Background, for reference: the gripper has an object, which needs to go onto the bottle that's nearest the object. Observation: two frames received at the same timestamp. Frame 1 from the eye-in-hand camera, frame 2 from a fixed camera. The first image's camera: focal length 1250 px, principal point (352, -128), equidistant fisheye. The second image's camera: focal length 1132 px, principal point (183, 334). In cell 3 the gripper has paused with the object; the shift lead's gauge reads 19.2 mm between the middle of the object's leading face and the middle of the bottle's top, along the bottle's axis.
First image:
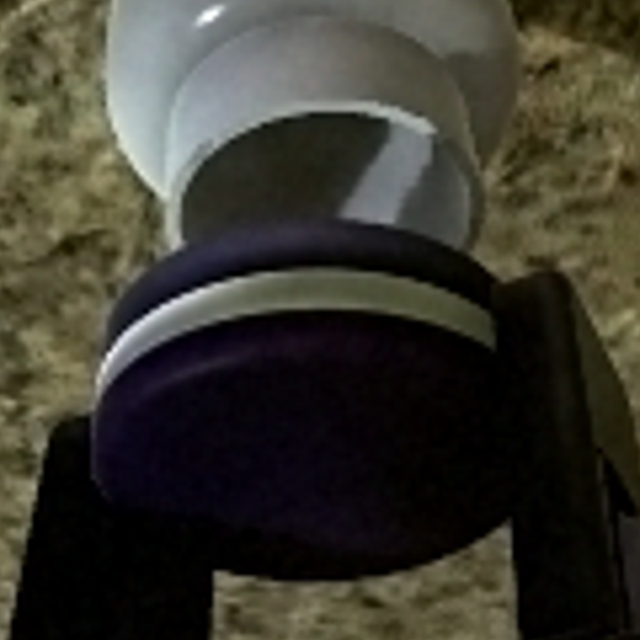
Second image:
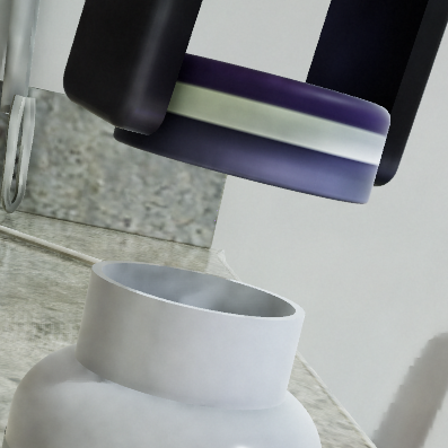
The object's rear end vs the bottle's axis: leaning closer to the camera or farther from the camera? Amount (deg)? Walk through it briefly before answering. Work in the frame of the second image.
If it were straight, the object would be seen about 86° from end-on
It's seen about 87° from end-on
Its rear end leans 87 - 86 = 1° farther from the camera, so its leading end points closer to the camera
Answer: Farther, 1 deg

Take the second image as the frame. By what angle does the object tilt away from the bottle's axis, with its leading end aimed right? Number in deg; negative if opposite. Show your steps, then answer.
Leading end at (239, 171)
10 mm back along its center line: (256, 106)
If it were straight, that would be at (254, 105)
The difference has a component of 2.3 px right
At about 6.63 px/mm, that's 2.3 / 6.63 = 0.3 mm
Its rear end leans asin(0.3 / 10) = 2° that way, so its leading end points left
Answer: -2

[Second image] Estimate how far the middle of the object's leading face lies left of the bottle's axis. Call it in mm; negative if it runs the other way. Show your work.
Leading end at (239, 171), bottle at (199, 288)
Gap along the axis ≈ 19.2 mm
Pushed straight on, it lands at (212, 291)
Its miss has a component of 14.1 px right
Scale that way ≈ 6.4 px/mm
Offset = 14.1 / 6.4 = 2.2 mm
Answer: -2.2
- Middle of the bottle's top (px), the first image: (325, 222)
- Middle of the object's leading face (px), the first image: (315, 360)
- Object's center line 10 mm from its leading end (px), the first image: (317, 446)
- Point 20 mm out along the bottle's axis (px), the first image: (339, 369)
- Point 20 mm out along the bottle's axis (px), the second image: (227, 162)
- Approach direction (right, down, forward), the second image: [-0.21, 0.95, 0.21]
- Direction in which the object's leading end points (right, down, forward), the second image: [-0.25, 0.95, 0.19]
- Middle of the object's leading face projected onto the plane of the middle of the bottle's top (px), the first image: (305, 220)

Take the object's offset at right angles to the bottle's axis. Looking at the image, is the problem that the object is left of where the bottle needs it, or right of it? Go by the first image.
It's left of it.
